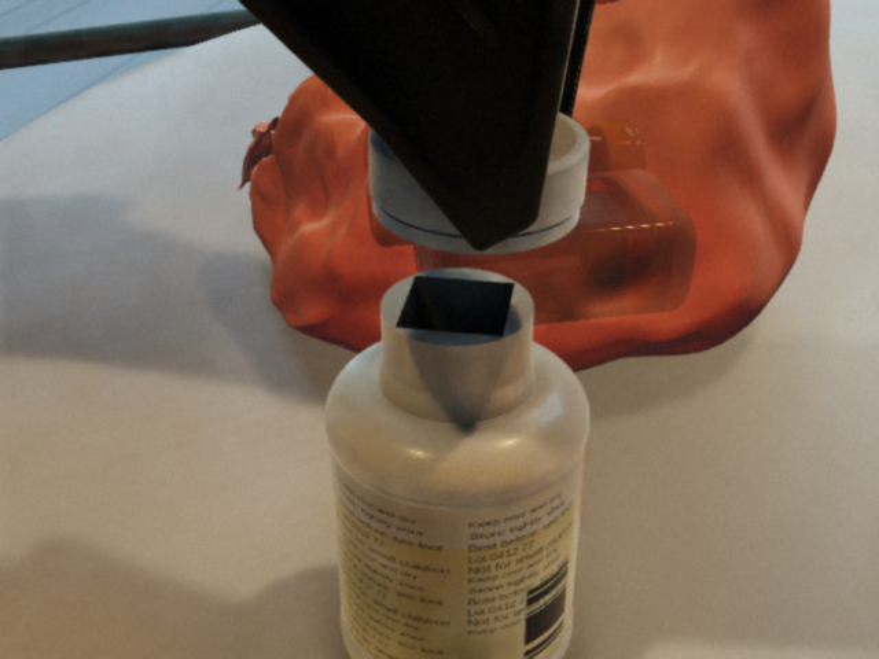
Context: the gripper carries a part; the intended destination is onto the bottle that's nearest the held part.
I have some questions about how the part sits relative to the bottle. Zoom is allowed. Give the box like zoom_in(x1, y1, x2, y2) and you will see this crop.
zoom_in(230, 40, 620, 430)
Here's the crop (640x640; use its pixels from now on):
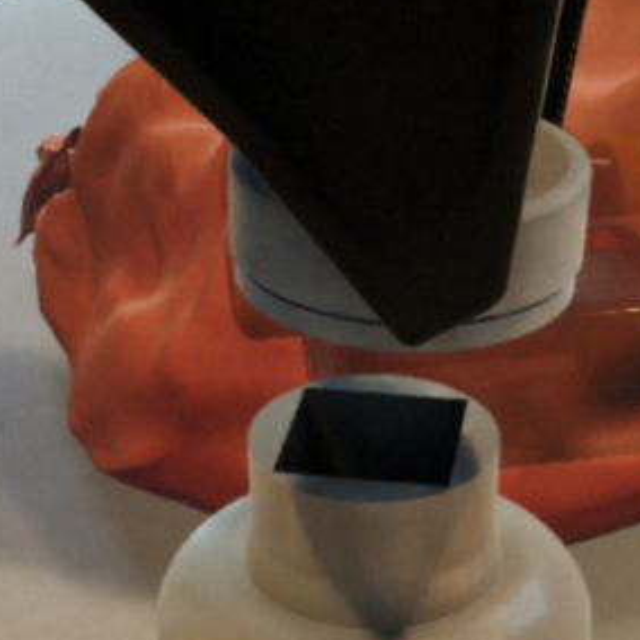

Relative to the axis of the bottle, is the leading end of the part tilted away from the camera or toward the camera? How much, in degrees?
0°

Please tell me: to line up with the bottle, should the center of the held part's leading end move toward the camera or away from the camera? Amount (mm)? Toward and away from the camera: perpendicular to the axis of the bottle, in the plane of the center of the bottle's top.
5.1 mm away

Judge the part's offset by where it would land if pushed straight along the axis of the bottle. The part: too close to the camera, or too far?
Too close

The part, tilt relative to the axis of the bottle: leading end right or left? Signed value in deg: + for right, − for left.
-2

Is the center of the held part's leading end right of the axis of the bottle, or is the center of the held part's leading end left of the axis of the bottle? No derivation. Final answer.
right

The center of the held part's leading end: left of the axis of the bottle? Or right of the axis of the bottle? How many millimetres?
3.5 mm right
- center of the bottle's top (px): (373, 434)
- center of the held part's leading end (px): (404, 273)
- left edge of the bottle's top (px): (246, 433)
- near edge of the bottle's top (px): (372, 503)
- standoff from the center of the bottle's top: 24.1 mm
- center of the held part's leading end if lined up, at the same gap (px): (373, 254)
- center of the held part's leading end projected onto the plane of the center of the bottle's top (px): (402, 456)
